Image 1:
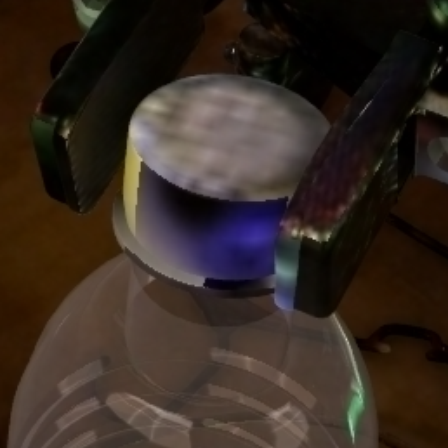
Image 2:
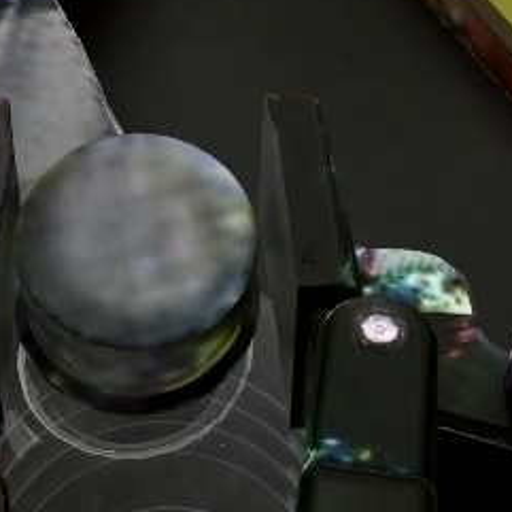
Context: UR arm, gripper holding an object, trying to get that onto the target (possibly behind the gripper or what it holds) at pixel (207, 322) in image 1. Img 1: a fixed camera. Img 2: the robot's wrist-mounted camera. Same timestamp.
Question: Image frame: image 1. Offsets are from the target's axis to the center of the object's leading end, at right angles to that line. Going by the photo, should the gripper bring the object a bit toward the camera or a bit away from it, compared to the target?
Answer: A bit toward the camera, 3.9 mm.
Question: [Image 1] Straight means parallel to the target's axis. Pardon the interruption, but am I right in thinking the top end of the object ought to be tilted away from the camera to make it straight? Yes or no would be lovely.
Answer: No
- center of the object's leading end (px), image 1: (220, 228)
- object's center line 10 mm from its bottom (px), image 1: (228, 175)
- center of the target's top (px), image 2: (133, 352)
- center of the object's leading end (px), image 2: (136, 299)
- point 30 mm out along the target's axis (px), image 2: (116, 222)
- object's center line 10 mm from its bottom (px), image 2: (135, 265)
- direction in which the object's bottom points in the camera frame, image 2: [0.00, 0.54, 0.84]
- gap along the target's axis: 18.0 mm
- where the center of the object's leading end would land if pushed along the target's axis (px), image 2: (145, 373)
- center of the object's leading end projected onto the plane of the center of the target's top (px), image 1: (209, 302)
